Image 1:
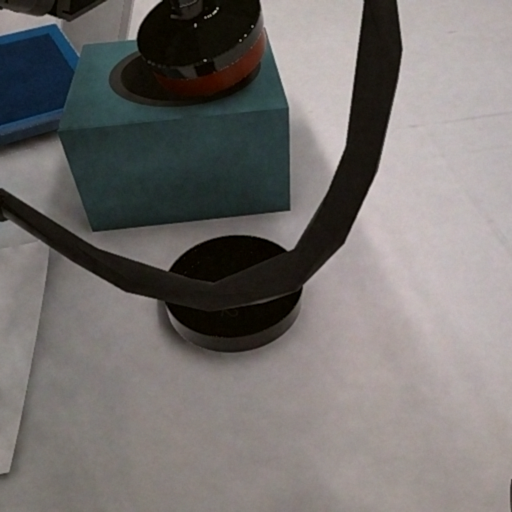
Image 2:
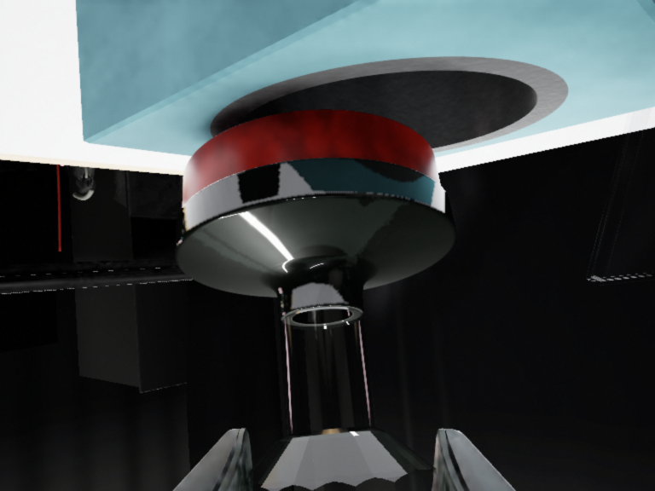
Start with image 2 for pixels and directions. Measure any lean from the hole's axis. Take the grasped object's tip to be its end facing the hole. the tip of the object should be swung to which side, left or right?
right
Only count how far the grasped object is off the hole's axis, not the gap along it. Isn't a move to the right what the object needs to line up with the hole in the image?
Yes
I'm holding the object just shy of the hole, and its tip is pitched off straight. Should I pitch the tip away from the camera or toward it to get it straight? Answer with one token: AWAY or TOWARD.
TOWARD
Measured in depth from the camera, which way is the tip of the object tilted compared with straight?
Away from the camera
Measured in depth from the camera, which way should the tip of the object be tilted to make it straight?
Toward the camera
